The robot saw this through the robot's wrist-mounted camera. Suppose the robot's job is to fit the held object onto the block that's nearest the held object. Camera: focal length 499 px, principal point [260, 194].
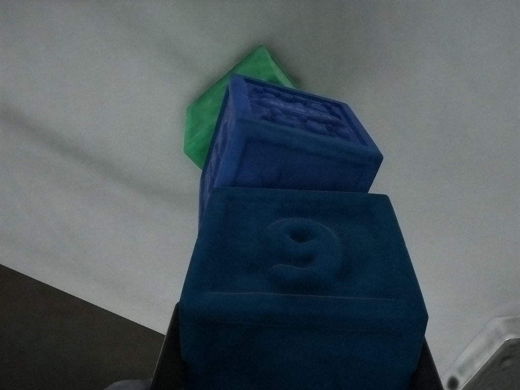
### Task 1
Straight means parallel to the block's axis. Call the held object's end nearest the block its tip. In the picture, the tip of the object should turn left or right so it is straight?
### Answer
left
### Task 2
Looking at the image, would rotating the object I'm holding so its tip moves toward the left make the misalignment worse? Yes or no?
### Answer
No
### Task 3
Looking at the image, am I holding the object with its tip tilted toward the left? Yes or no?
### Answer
No
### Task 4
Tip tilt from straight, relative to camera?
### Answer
2.5° away from the camera.
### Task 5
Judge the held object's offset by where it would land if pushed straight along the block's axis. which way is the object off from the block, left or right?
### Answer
left
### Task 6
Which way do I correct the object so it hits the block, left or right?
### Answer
right
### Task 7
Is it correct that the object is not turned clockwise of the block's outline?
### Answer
Yes
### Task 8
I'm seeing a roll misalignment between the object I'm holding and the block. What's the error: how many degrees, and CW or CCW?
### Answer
16.0° CCW
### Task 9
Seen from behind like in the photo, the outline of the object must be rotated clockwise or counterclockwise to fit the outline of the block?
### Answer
clockwise
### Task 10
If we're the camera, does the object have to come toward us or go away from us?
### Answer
toward us
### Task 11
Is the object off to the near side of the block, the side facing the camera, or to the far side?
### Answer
far
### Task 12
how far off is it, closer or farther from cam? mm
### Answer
farther, 8.8 mm
